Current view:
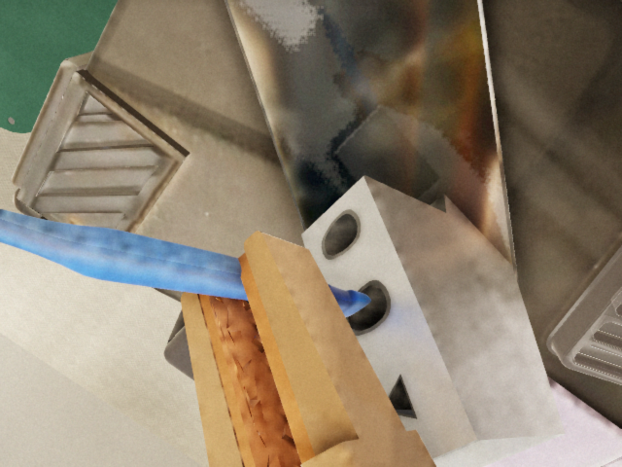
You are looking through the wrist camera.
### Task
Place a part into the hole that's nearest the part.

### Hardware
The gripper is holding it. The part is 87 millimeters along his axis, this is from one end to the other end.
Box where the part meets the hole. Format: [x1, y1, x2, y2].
[300, 250, 400, 350]
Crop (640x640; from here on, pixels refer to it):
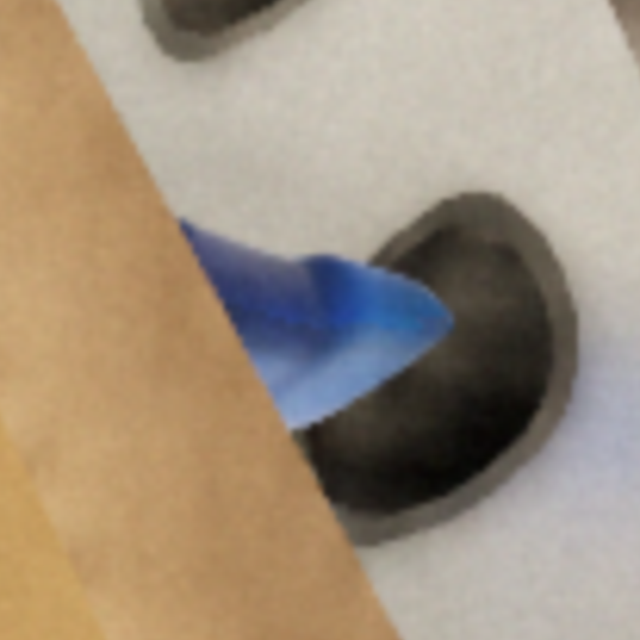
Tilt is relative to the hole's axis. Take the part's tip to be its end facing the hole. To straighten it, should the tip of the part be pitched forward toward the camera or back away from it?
The tip should be pitched forward toward the camera.
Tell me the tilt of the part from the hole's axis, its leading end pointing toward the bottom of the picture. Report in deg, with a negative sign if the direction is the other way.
-0.2
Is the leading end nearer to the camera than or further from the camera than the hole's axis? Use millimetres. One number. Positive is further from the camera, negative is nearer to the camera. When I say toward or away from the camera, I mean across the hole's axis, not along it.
0
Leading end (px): (380, 363)
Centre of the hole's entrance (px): (421, 374)
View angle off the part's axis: 31.5°
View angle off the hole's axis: 42.4°
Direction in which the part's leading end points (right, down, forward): [0.60, 0.22, 0.77]
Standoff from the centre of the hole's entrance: 2 mm
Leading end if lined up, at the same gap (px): (388, 367)
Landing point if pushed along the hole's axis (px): (412, 369)
